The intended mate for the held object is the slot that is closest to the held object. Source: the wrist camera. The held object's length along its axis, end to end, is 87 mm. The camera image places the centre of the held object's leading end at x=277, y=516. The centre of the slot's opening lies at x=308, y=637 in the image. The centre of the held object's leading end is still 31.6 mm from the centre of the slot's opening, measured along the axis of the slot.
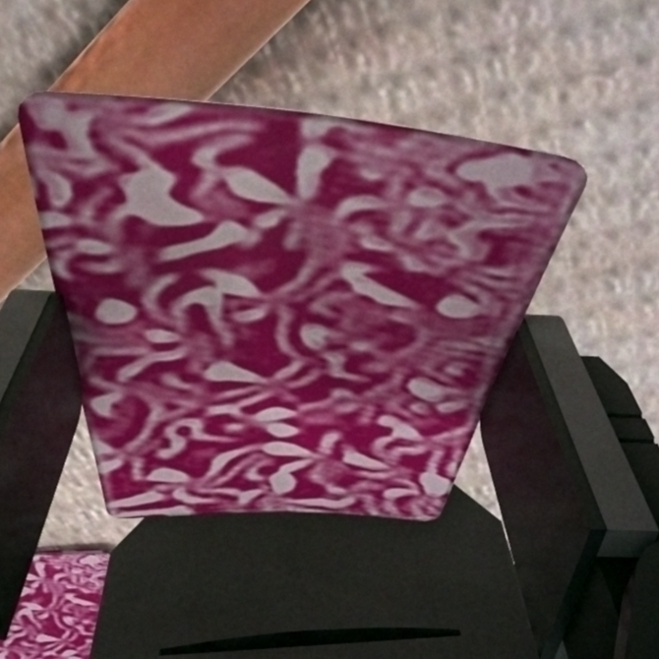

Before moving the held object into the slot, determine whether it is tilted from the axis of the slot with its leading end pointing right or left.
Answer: Left
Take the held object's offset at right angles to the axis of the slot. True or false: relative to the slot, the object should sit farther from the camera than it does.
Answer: False
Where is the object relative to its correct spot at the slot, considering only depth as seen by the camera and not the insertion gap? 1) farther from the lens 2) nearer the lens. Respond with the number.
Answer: 1
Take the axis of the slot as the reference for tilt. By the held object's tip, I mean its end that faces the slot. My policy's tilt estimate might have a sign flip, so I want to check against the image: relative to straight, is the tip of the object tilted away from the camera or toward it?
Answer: The tip is tilted away from the camera.
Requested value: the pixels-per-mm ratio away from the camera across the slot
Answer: 4.6
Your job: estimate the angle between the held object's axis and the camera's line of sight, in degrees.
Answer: 27°
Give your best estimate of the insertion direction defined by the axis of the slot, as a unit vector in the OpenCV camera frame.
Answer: [0.08, 0.84, 0.54]
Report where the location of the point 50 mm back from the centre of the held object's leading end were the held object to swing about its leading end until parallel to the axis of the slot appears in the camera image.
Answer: x=242, y=282
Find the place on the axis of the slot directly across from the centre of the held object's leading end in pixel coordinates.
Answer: x=294, y=529
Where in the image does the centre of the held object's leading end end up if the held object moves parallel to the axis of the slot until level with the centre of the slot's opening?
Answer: x=292, y=624
